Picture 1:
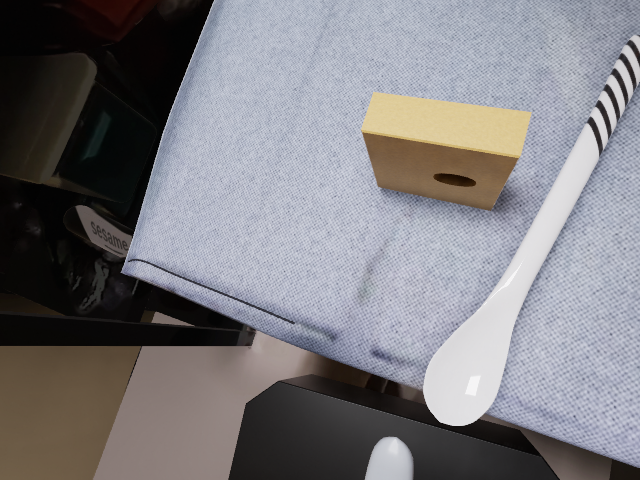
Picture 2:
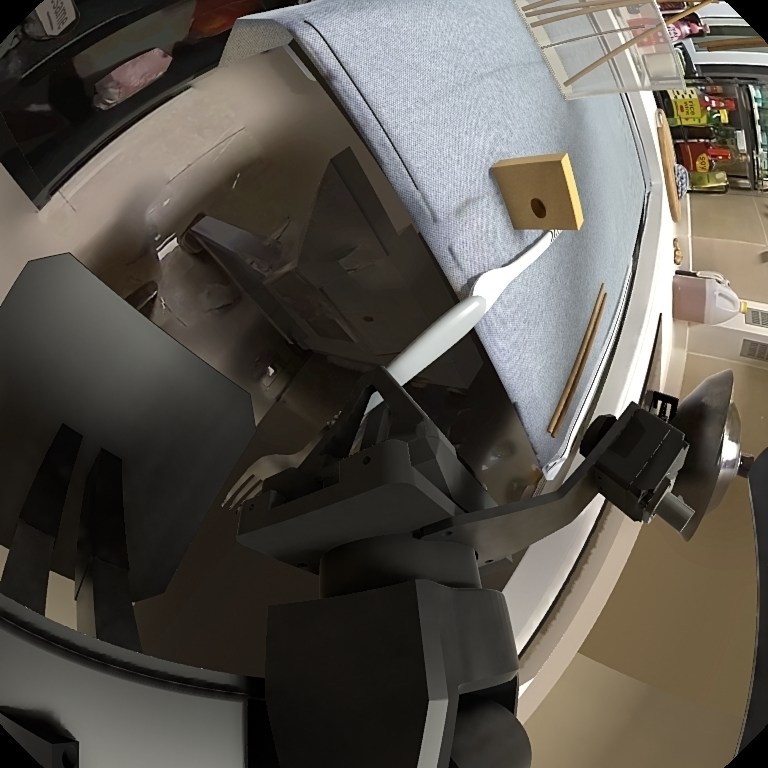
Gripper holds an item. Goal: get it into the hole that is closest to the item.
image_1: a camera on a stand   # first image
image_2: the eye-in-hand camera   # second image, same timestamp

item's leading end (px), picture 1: [396, 437]
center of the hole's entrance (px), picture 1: [454, 180]
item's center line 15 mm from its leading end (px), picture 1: [390, 473]
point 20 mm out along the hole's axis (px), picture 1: [441, 225]
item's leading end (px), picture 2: [485, 298]
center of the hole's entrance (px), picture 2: [538, 208]
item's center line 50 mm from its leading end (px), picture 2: [416, 356]
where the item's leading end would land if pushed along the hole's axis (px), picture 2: [542, 214]
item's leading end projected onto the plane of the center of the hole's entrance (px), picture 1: [466, 180]

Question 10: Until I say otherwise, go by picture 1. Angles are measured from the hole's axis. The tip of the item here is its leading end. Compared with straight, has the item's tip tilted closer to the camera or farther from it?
Closer to the camera.

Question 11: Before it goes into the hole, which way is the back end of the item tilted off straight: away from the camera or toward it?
The back end is tilted 24° away from the camera.

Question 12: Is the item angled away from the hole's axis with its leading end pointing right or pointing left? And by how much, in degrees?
left, 5°

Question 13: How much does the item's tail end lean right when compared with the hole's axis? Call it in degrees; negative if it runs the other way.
5

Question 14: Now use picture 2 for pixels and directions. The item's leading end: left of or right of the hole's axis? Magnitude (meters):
right, 0.0044 m

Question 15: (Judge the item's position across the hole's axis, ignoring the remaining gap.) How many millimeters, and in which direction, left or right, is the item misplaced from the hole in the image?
4.4 mm, right
